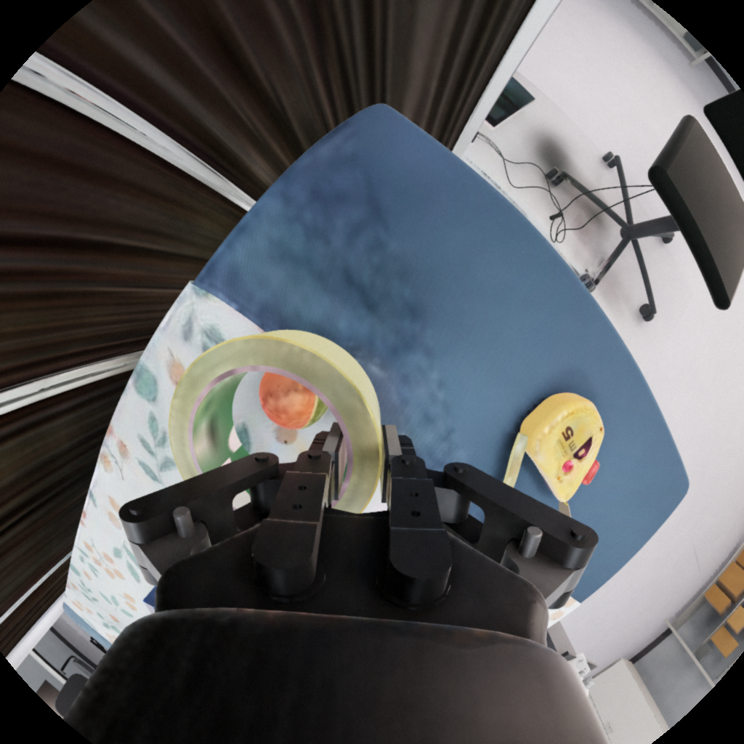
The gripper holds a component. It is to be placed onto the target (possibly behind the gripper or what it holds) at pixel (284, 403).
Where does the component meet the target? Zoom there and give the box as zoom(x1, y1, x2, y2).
zoom(150, 230, 440, 520)
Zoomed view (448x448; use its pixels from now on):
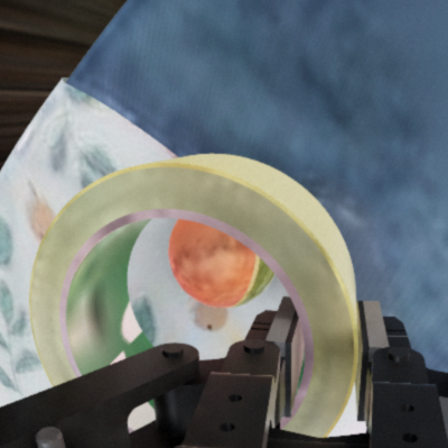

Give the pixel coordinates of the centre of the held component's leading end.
(216, 293)

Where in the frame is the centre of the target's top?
(208, 267)

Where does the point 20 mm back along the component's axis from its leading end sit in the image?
(202, 312)

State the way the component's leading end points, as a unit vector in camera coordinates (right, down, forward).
[0.01, -0.18, 0.98]

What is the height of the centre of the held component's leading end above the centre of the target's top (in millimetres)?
10.3 mm

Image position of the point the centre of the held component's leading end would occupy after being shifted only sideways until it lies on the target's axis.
(200, 276)

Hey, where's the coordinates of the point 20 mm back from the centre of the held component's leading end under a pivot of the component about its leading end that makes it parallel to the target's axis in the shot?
(202, 313)

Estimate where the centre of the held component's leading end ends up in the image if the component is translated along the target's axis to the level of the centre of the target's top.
(223, 284)

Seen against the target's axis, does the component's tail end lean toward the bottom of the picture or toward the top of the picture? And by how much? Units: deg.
Up, 1°

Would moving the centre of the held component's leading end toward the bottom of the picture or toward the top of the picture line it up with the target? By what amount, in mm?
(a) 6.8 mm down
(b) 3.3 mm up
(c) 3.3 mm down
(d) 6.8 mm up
d

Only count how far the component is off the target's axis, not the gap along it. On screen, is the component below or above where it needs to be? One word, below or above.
below

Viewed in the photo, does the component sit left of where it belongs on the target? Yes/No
No

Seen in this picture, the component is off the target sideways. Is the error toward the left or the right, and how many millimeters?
Toward the right, 5.8 mm

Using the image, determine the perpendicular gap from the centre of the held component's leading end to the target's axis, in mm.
9.0 mm
